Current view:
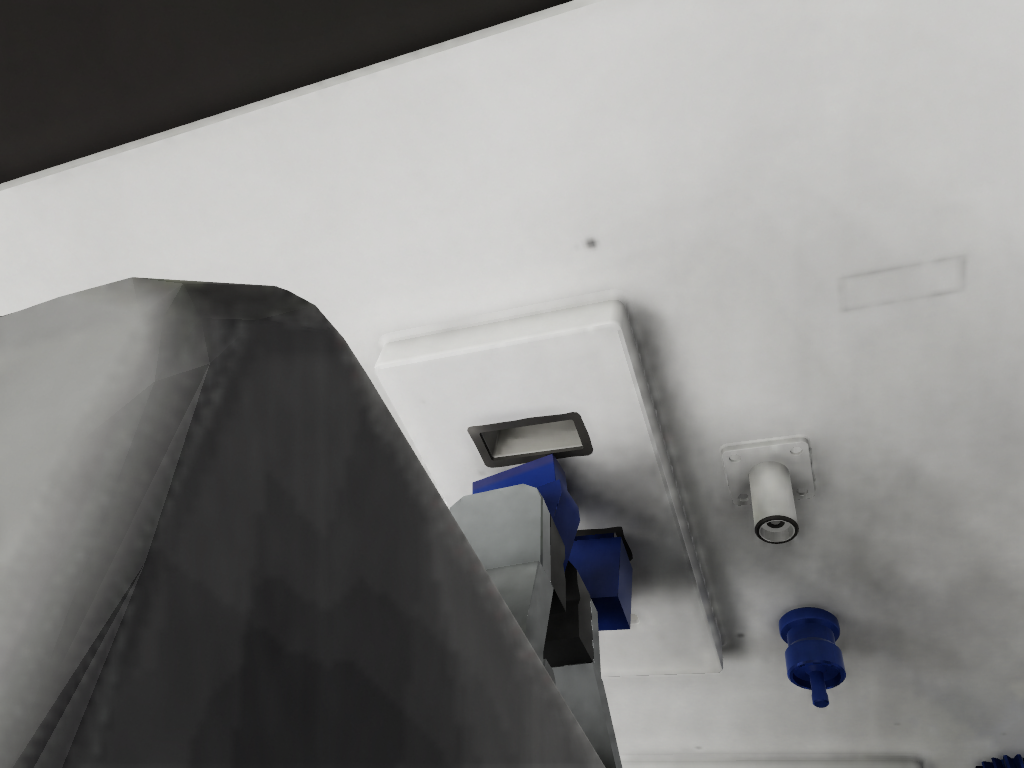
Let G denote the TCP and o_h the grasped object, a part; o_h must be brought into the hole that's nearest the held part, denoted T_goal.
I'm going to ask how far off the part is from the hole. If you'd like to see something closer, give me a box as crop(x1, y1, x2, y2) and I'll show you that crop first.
crop(400, 350, 620, 570)
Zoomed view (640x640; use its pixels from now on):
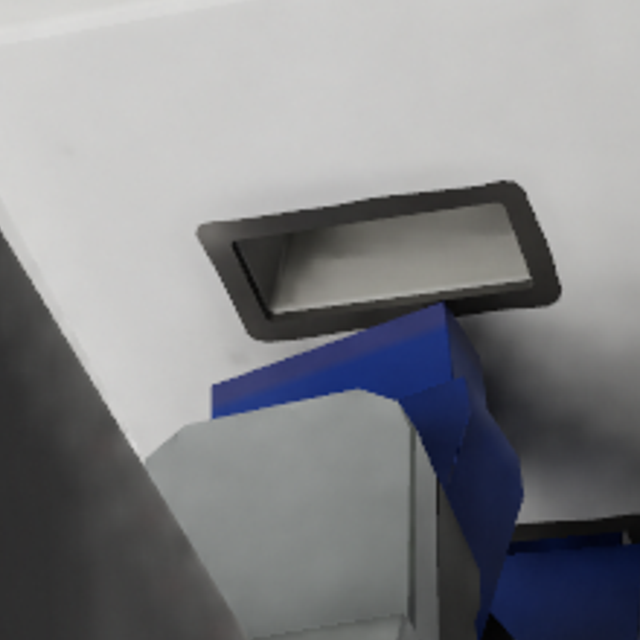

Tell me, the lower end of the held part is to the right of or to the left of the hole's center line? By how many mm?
Left, 1.1 mm

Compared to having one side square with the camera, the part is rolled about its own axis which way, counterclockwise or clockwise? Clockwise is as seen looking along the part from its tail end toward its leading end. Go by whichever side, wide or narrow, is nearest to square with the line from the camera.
Counterclockwise

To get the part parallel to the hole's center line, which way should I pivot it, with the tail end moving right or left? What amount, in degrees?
Left, 11°

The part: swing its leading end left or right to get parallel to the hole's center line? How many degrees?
Right, 11°

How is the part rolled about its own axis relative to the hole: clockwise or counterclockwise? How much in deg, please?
Counterclockwise, 7°

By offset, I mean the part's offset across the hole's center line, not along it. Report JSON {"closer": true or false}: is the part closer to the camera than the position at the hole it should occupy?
{"closer": false}

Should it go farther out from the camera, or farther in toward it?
Farther in toward the camera, 8.5 mm.

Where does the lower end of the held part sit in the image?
(345, 371)

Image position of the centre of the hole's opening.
(381, 264)

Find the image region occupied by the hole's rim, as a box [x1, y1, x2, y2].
[228, 200, 535, 323]

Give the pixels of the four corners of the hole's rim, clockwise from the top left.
(228, 240), (503, 200), (535, 288), (267, 323)

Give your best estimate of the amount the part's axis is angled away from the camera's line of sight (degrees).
47°

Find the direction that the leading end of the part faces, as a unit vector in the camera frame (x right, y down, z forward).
[-0.04, -0.65, 0.76]

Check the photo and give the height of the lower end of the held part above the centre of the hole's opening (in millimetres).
3.0 mm

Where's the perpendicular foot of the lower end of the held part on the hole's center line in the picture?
(375, 294)

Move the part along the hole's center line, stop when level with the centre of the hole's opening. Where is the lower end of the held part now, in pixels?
(351, 341)

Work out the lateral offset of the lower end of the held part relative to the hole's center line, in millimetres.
8.5 mm
